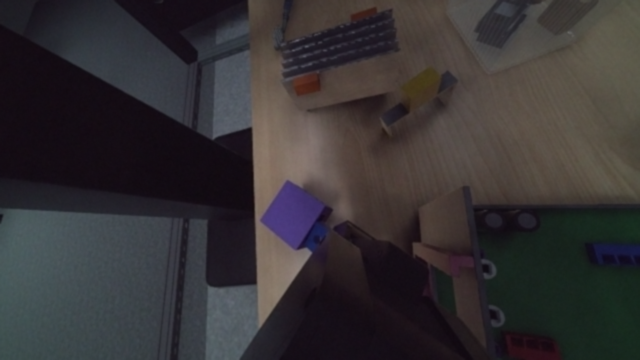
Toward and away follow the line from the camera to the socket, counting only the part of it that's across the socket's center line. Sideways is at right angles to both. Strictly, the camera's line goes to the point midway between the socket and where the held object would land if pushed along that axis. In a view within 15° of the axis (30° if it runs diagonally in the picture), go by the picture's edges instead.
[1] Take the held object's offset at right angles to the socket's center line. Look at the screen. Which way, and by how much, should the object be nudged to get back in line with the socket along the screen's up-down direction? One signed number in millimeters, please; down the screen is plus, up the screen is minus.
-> -3.7 mm
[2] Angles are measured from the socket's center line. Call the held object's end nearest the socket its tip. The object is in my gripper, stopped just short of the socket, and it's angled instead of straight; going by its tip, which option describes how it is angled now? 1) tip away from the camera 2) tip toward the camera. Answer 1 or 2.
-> 1
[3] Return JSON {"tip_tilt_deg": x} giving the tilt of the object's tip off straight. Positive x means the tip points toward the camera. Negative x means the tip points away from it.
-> {"tip_tilt_deg": -14.1}
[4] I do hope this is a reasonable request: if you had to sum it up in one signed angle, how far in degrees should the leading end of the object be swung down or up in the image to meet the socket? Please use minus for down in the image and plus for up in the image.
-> -3.3°
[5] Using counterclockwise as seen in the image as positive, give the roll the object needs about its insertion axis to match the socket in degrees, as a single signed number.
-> -13.5
